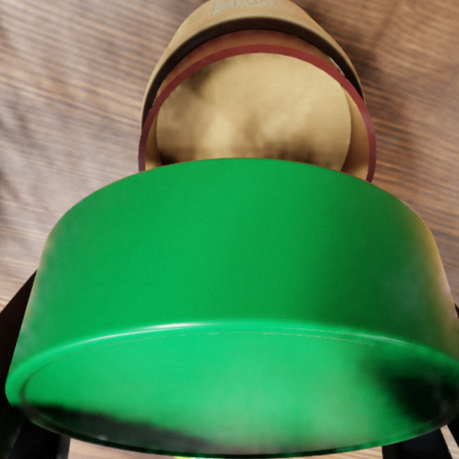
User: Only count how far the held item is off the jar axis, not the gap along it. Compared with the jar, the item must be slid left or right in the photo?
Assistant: Right
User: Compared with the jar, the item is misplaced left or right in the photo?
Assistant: Left
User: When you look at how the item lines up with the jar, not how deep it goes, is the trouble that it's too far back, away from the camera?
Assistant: Yes
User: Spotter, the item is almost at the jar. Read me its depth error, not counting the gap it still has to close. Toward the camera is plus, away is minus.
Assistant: -3.6 mm
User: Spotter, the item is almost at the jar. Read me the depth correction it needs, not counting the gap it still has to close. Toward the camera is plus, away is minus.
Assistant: +3.6 mm
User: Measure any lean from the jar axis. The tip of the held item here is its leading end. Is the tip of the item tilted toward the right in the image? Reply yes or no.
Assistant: yes
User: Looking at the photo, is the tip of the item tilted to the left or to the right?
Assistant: To the right.
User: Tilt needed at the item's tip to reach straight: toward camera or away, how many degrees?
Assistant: Away, 19°
